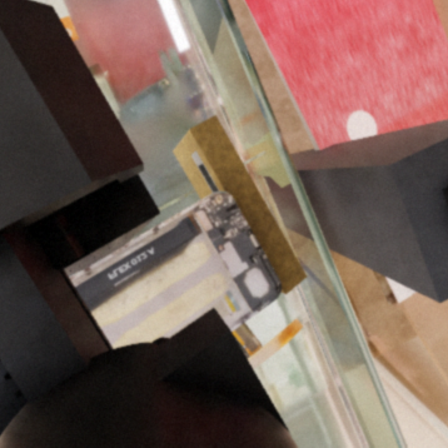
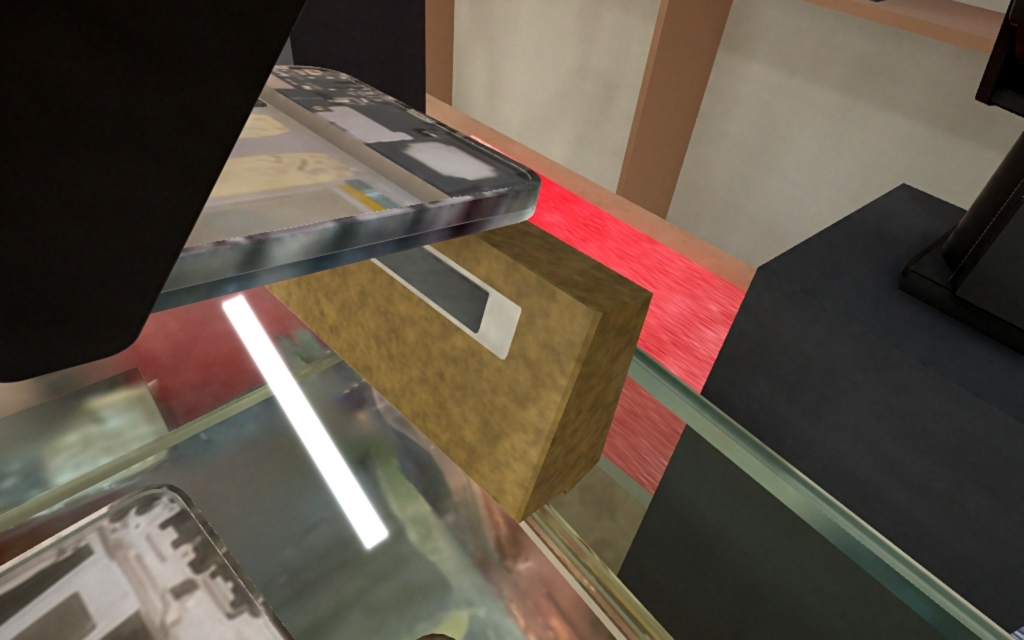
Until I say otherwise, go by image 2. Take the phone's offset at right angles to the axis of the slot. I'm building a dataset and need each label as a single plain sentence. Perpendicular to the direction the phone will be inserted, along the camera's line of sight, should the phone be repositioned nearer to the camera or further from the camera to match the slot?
It should be repositioned further from the camera.

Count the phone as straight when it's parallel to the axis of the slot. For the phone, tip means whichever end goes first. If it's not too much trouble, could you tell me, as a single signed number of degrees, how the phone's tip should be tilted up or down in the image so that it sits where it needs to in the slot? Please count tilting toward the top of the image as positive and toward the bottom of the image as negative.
-4°

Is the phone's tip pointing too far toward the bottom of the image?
No

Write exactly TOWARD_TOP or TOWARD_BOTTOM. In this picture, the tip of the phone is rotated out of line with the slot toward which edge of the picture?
TOWARD_TOP

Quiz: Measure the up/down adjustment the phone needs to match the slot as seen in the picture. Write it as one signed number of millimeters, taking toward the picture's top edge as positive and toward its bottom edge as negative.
-22.1 mm

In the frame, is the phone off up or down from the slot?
up

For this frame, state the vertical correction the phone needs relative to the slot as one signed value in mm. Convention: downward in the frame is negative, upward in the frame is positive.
-22.1 mm

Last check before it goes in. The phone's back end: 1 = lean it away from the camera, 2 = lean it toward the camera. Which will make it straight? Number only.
2
